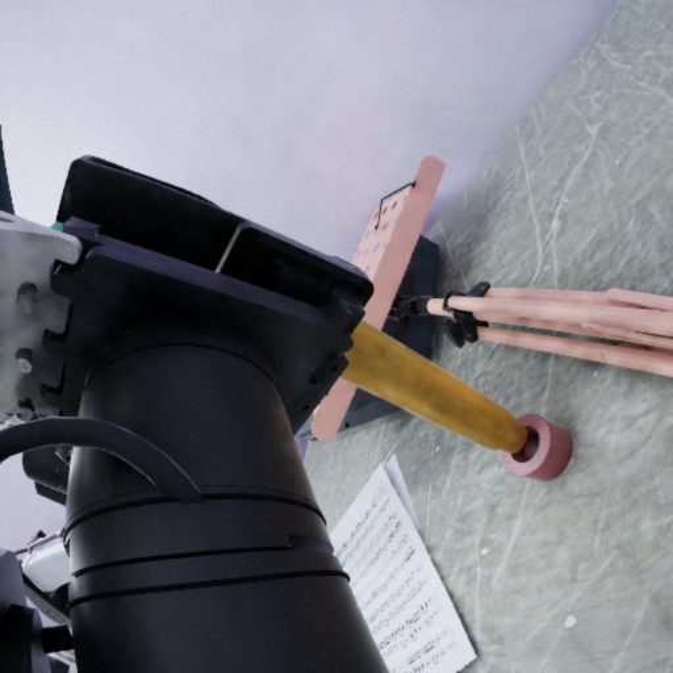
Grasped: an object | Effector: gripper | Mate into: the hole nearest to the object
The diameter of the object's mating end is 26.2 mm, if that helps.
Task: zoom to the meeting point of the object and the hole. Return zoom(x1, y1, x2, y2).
zoom(380, 350, 550, 520)
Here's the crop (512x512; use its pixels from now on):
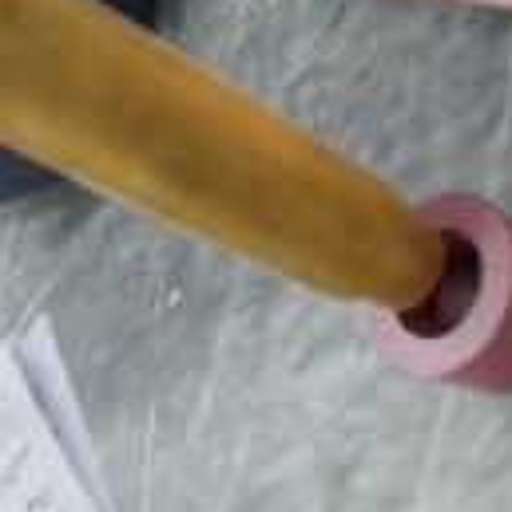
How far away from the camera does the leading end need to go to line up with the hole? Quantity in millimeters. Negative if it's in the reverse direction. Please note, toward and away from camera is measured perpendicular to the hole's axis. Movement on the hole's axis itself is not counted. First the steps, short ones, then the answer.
Leading end at (409, 267), hole at (436, 283)
Gap along the axis ≈ 3.9 mm
Pushed straight in, it lands at (418, 271)
Its miss has a component of 21.4 px farther from the camera
Scale that way ≈ 2.88 px/mm
Offset = 21.4 / 2.88 = 7.4 mm
Answer: -7.4
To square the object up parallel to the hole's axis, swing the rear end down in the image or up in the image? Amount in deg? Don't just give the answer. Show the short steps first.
Leading end at (409, 267)
50 mm back along its center line: (279, 197)
If it were straight, that would be at (270, 218)
The difference has a component of 22.7 px up in the image
At about 4.49 px/mm, that's 22.7 / 4.49 = 5.1 mm
Its rear end leans asin(5.1 / 50) = 6° that way, so its leading end points down in the image
Answer: 6° down
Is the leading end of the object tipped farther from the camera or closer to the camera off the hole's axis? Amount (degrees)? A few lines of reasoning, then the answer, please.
If it were straight, the object would be seen about 42° from end-on
It's seen about 42° from end-on
Its rear end leans 42 - 42 = 0°
Answer: 0°
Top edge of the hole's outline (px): (456, 229)
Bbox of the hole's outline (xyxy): [393, 228, 482, 339]
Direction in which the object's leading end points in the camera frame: [0.85, 0.47, 0.23]
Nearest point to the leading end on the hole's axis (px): (427, 280)
